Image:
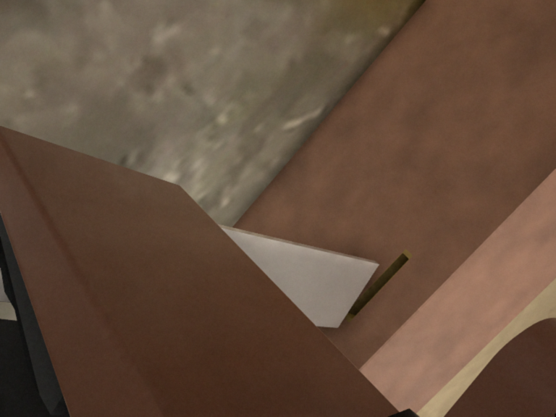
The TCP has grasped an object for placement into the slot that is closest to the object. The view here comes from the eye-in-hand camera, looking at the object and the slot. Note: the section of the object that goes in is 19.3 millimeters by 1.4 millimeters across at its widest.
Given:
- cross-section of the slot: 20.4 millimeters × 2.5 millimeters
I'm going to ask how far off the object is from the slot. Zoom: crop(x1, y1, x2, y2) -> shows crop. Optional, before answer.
crop(230, 177, 470, 417)
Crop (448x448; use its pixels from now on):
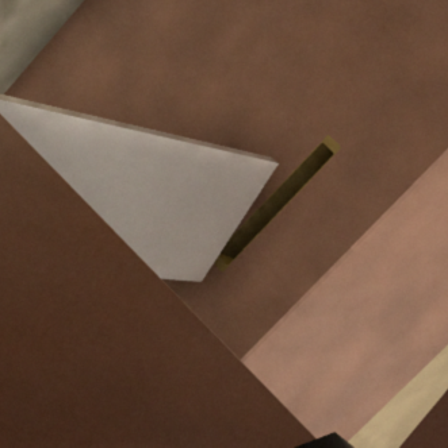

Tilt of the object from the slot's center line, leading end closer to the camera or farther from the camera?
Farther

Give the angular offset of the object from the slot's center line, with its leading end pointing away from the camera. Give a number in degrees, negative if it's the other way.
3

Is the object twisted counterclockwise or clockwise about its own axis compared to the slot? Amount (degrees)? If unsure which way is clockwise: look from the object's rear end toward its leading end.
Counterclockwise, 6°

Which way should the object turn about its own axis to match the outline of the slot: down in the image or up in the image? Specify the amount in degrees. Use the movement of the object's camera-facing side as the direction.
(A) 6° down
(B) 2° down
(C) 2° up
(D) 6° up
A
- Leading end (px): (237, 220)
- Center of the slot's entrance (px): (274, 204)
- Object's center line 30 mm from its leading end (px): (79, 191)
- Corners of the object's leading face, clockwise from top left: (273, 158), (281, 164), (202, 281), (195, 274)
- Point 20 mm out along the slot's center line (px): (187, 159)
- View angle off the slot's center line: 35°
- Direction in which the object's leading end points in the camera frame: [0.65, 0.21, 0.73]
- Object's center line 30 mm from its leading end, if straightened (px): (85, 148)
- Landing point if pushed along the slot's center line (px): (266, 234)
